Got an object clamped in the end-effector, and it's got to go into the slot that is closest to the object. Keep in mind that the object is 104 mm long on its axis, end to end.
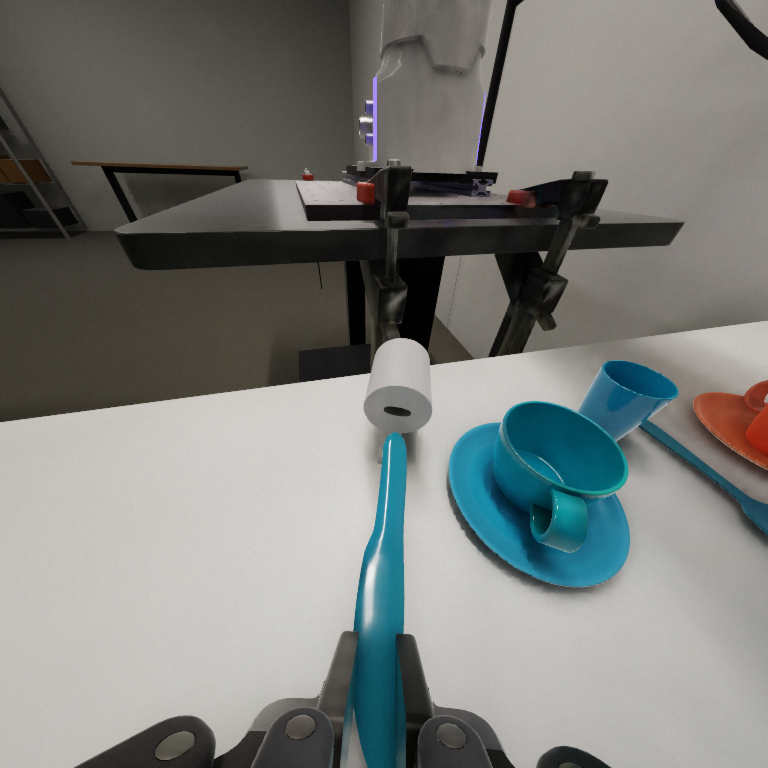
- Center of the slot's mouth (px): (397,411)
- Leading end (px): (395,433)
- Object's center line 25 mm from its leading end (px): (392,481)
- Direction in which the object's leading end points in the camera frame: [0.09, -0.74, 0.66]
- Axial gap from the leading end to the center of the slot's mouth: 10.5 mm
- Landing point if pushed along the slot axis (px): (397,418)

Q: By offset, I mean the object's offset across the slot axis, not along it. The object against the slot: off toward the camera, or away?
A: away

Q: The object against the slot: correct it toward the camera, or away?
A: toward the camera

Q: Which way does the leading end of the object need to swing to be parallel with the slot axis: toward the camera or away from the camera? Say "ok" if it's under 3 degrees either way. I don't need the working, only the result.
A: Away

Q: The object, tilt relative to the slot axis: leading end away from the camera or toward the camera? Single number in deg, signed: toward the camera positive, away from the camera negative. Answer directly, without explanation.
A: +8
